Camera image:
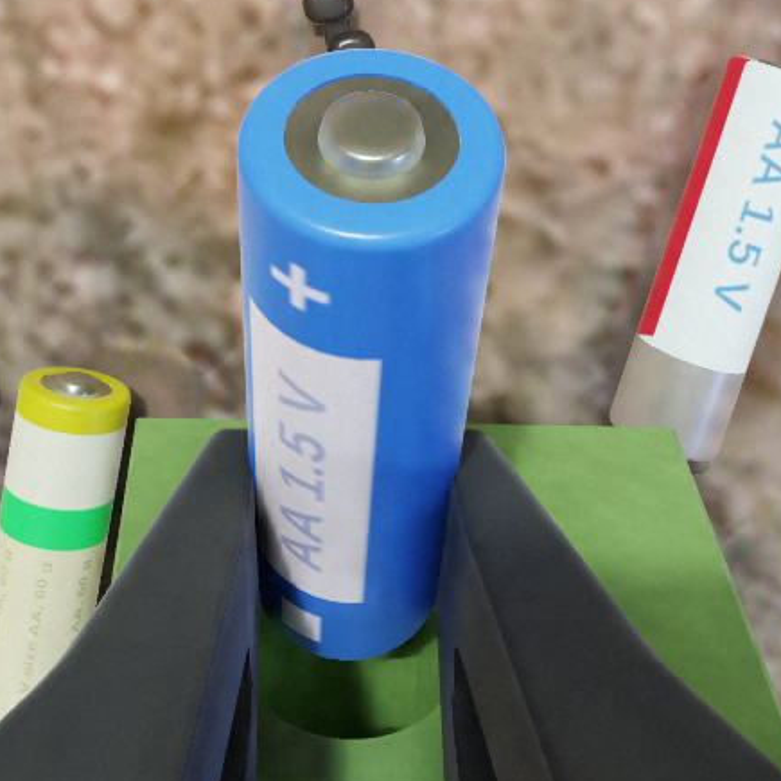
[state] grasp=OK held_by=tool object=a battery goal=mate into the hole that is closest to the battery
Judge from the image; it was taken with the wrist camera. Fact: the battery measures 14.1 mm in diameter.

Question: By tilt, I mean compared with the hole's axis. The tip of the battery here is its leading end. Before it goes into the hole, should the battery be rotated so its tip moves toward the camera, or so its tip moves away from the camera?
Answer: It should be rotated so its tip moves toward the camera.
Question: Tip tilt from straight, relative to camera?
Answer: 21.4° away from the camera.
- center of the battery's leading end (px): [346, 575]
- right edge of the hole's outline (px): [455, 659]
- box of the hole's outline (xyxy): [239, 575, 455, 739]
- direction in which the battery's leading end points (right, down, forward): [-0.01, 0.69, 0.72]
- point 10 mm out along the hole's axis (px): [352, 552]
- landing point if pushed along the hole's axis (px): [342, 652]
